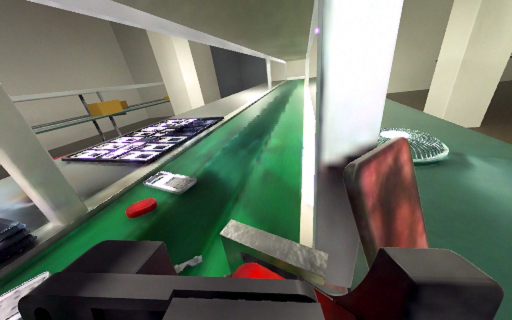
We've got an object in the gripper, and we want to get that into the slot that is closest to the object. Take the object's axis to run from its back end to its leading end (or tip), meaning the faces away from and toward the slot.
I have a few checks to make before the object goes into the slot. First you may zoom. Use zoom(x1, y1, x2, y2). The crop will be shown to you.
zoom(190, 160, 350, 320)
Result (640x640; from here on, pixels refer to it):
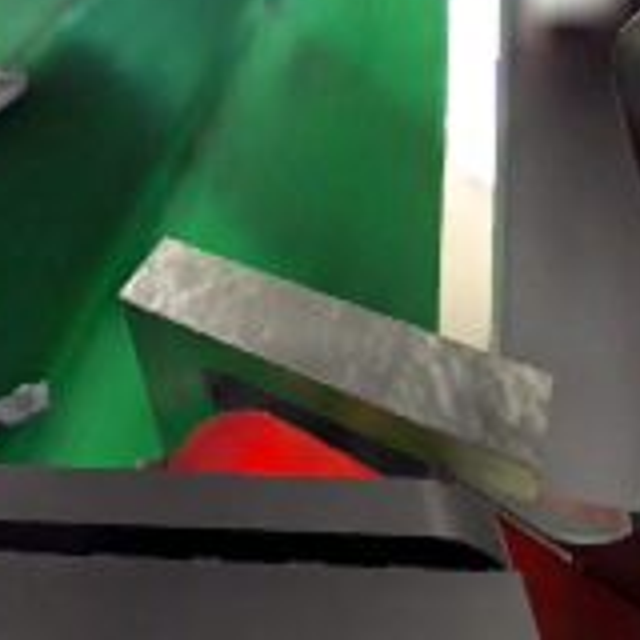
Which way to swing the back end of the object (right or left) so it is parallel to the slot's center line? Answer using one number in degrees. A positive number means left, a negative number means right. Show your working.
Leading end at [333, 460]
10 mm back along its center line: [313, 509]
If it were straight, that would be at [313, 509]
The difference has a component of 0.6 px left
At about 5.56 px/mm, that's 0.6 / 5.56 = 0.1 mm
Its back end leans asin(0.1 / 10) = 1° that way, so its leading end points right
Final answer: -1
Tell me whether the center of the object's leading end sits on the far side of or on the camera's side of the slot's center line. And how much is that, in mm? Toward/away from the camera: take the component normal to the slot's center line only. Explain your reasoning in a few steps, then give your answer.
Leading end at [333, 460], slot at [313, 433]
Gap along the axis ≈ 8.6 mm
Pushed straight in, it lands at [348, 421]
Its miss has a component of 28.5 px towards the camera
Scale that way ≈ 2.3 px/mm
Offset = 28.5 / 2.3 = 12.4 mm
Final answer: Camera's side, 12.4 mm
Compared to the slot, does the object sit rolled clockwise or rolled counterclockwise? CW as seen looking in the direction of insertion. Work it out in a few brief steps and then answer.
Across its leading end, its midline runs from [255, 416] to [419, 509]
Matched to the slot, that would run from [255, 423] to [420, 502]
So it's rolled about 8° clockwise
Final answer: Clockwise
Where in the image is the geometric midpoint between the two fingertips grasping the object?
[292, 478]
